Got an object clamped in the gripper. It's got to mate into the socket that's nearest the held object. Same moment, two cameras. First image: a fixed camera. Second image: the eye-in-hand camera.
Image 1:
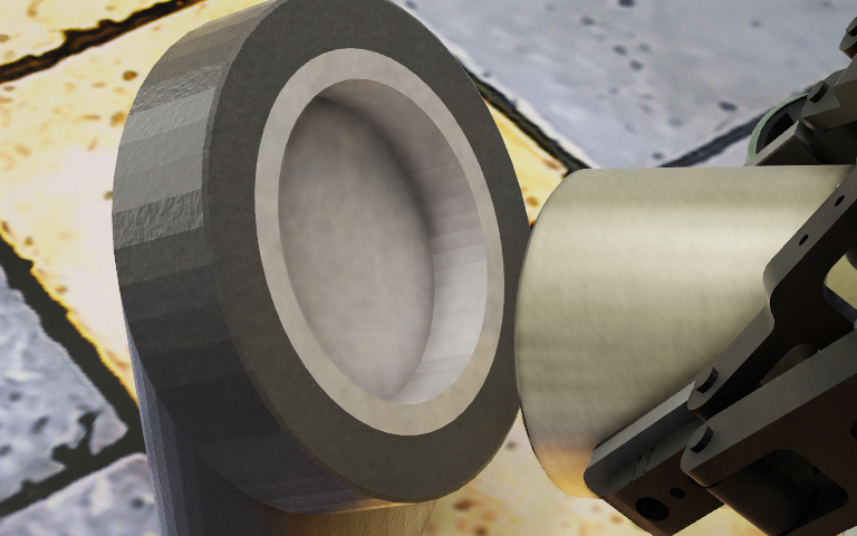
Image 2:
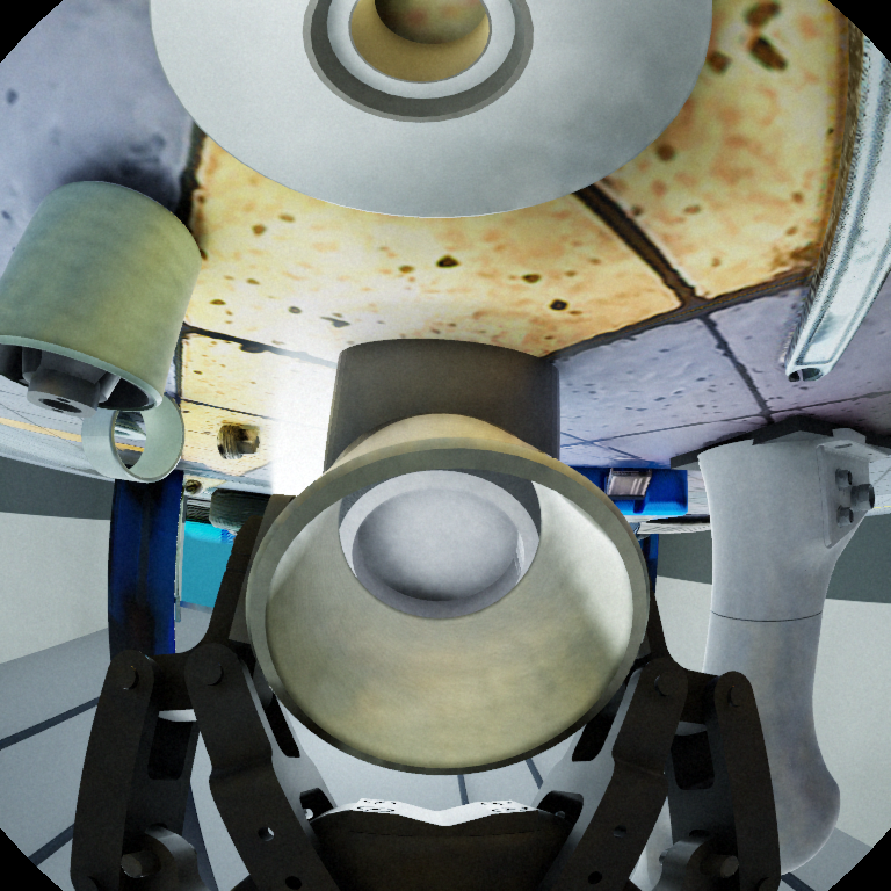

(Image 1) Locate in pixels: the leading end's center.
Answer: (582, 332)

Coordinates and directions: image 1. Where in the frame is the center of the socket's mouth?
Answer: (389, 239)

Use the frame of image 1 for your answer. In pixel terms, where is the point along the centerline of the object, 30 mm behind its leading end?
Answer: (717, 336)

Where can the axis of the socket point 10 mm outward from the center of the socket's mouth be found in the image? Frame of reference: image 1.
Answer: (426, 230)

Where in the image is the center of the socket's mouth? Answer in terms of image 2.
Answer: (437, 563)

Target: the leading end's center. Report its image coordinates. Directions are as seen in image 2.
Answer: (440, 530)

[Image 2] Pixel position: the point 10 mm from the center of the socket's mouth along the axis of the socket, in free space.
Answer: (437, 579)

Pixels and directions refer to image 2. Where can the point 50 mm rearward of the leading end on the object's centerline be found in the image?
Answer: (449, 621)

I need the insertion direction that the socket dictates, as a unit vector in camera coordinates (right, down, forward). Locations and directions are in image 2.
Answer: [-0.01, -0.36, 0.93]

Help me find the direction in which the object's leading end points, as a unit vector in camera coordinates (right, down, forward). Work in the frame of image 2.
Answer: [-0.04, -0.13, 0.99]

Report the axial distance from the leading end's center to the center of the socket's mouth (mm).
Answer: 28.7 mm

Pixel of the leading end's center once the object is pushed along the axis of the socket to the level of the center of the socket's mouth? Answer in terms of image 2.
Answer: (441, 486)

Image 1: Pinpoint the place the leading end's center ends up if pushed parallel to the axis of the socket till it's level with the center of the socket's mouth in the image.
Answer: (473, 353)

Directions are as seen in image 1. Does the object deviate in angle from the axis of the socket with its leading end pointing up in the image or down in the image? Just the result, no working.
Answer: up

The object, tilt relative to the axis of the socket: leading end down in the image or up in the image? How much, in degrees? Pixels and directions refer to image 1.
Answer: up, 12°

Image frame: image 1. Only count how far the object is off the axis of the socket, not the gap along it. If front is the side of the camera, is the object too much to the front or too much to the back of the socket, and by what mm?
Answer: Too much to the back, 21.5 mm.

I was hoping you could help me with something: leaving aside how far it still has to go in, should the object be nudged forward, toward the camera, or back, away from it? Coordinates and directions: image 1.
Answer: forward

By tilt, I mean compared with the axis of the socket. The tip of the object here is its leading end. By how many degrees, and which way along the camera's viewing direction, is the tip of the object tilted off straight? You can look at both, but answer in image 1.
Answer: 7° toward the camera

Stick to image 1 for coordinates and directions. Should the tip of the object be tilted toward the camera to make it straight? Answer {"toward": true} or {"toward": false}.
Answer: {"toward": false}

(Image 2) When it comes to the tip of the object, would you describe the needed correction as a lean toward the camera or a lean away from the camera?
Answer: Toward
